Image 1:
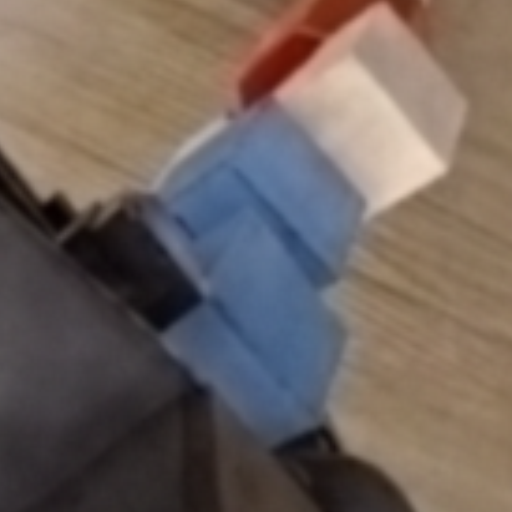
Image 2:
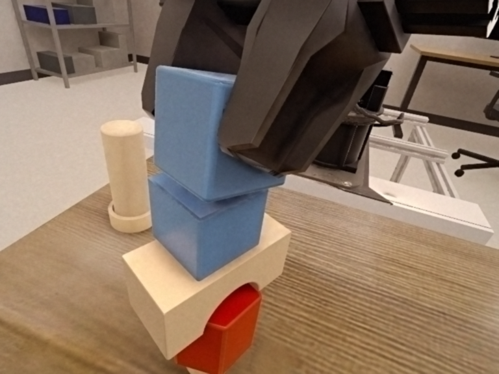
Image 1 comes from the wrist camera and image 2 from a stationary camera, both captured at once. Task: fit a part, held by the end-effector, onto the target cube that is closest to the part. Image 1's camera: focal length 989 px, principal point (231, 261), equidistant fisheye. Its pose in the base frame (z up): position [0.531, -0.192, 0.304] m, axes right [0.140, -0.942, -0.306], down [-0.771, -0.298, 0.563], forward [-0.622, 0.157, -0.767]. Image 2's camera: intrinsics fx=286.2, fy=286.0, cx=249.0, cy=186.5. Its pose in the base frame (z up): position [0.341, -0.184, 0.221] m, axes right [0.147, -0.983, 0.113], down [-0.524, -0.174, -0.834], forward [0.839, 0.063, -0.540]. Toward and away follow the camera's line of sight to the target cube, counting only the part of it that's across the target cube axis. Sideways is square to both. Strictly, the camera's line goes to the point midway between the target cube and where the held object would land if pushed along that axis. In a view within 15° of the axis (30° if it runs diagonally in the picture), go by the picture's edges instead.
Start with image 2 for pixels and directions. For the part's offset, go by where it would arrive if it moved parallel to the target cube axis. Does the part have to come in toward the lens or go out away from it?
out

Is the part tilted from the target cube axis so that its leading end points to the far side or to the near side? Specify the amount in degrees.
9° to the near side

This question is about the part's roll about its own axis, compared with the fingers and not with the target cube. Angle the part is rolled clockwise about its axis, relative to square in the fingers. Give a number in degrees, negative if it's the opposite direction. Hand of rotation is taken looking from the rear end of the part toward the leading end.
0

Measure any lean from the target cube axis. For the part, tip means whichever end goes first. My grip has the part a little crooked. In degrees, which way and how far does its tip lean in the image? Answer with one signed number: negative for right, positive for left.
3°

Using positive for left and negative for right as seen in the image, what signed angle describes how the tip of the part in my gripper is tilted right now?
3°
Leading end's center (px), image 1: (235, 310)
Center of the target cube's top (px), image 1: (226, 259)
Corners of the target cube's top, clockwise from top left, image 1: (117, 238), (227, 156), (342, 281), (225, 348)
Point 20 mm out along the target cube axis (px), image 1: (188, 328)
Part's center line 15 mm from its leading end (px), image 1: (212, 353)
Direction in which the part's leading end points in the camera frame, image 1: [0.26, -0.43, 0.86]
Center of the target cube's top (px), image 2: (208, 182)
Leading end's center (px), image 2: (219, 175)
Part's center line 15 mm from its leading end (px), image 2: (225, 128)
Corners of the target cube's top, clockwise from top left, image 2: (145, 176), (216, 154), (270, 188), (198, 222)
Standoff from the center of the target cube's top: 6.4 mm
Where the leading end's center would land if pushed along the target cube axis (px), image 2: (218, 192)
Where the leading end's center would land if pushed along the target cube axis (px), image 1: (246, 288)
